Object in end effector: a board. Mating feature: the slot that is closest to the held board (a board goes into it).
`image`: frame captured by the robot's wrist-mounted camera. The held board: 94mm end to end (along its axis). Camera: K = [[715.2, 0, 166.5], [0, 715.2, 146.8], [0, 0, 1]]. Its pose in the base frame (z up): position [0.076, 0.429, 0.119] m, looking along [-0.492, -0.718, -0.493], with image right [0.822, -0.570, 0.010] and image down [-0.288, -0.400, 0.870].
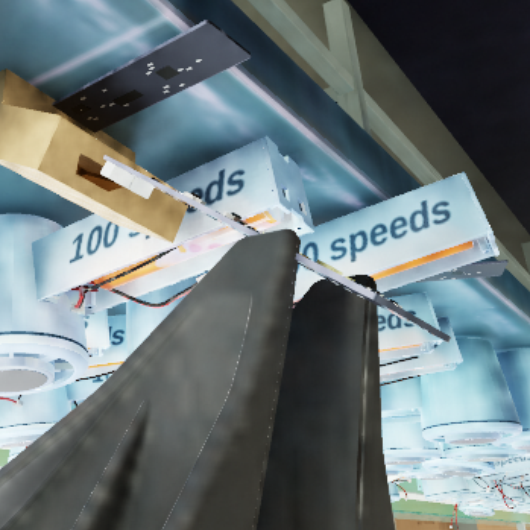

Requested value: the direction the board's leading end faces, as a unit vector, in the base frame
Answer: [-0.76, -0.25, -0.60]
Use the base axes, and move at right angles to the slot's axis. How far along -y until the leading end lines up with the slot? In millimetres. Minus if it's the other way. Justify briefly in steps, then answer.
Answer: Move down in the image ≈ 1.3 mm, along [-0.46, -0.20, 0.87]
Move farther from the camera ≈ 1.4 mm, along [0.09, -0.98, -0.17]
y: 1.3 × -0.2 + 1.4 × -0.98 = -1.6 mm
So: +1.6
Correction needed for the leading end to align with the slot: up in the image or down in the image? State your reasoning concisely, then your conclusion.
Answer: Leading end at [128, 178], slot at [101, 176]
Gap along the axis ≈ 11.3 mm
Pushed straight in, it lands at [99, 170]
Its miss has a component of 5.0 px up in the image
Scale that way ≈ 3.73 px/mm
Offset = 5.0 / 3.73 = 1.3 mm
So: down
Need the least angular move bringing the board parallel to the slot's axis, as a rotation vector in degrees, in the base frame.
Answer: [7, 10, -13]
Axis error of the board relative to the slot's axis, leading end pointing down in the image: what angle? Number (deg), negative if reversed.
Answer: -7
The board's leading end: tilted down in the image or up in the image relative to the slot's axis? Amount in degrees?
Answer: up, 7°
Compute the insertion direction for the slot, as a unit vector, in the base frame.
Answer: [-0.88, 0.00, -0.47]
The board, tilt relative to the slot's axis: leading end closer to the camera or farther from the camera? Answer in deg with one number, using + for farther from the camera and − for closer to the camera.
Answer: +17
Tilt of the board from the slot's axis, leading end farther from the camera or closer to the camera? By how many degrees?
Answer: farther, 17°
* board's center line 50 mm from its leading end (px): [239, 238]
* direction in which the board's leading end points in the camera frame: [-0.49, -0.20, 0.85]
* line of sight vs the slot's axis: 44°
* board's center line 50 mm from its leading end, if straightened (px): [293, 222]
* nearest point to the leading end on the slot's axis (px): [131, 184]
